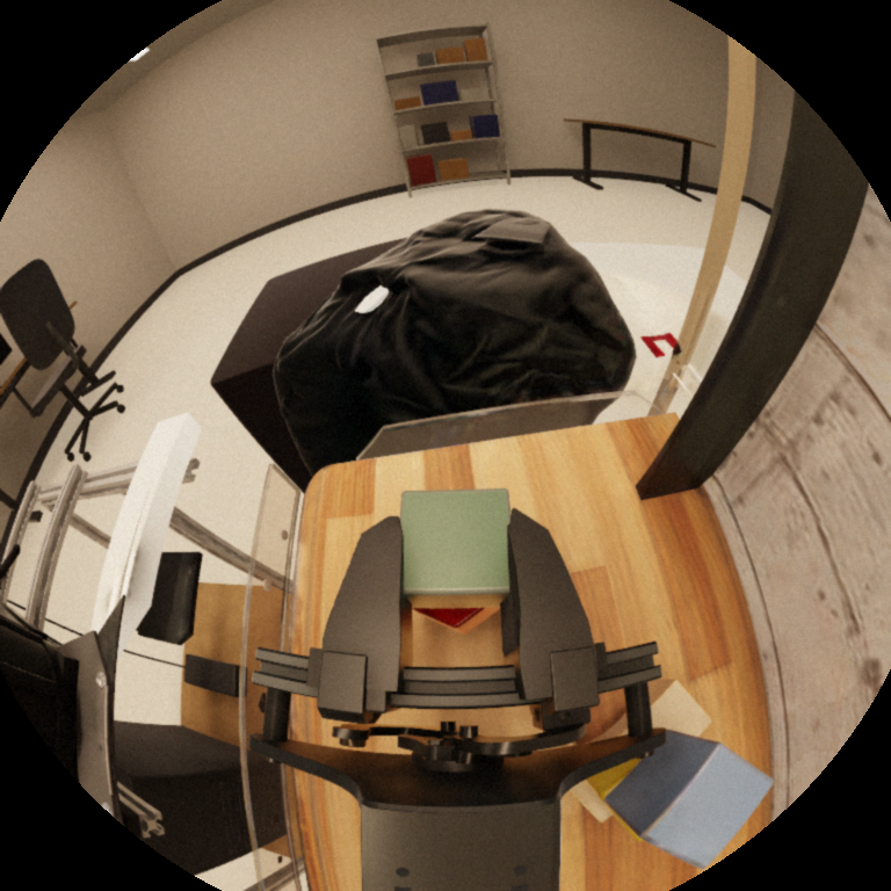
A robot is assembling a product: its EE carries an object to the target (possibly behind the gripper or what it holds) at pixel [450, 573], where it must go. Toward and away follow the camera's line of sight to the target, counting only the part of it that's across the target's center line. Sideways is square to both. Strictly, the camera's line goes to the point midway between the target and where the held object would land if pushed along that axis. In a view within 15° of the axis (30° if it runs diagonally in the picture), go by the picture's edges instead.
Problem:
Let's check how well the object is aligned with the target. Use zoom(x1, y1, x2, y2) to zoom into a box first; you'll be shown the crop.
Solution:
zoom(400, 510, 600, 710)
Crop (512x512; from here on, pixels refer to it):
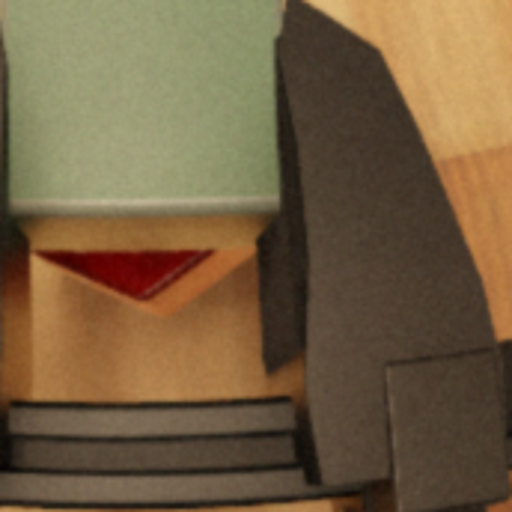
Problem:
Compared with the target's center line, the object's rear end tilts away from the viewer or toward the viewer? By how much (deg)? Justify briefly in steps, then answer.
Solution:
Lower end at [144, 141]
20 mm back along its center line: [139, 96]
If it were straight, that would be at [122, 90]
The difference has a component of 12.6 px toward the viewer
At about 8.59 px/mm, that's 12.6 / 8.59 = 1.5 mm
Its rear end leans asin(1.5 / 20) = 4° that way, so its lower end points away from the viewer
Answer: 4 degrees toward
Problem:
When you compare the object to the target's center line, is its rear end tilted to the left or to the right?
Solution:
Right
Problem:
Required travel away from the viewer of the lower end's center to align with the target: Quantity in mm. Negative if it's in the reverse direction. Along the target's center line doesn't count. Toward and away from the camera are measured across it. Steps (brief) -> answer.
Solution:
Lower end at [144, 141], target at [129, 161]
Gap along the axis ≈ 19.8 mm
Pushed straight on, it lands at [160, 178]
Its miss has a component of 28.8 px toward the viewer
Scale that way ≈ 6.31 px/mm
Offset = 28.8 / 6.31 = 4.6 mm
Answer: 4.6
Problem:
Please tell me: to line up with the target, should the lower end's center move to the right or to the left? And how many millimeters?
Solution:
3.1 mm left
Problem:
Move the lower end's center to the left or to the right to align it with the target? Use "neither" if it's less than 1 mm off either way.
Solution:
Left
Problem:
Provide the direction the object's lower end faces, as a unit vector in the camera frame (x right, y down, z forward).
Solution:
[0.06, 0.56, 0.82]
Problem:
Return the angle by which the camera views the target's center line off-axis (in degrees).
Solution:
17
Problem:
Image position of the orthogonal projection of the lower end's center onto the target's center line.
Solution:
[108, 122]
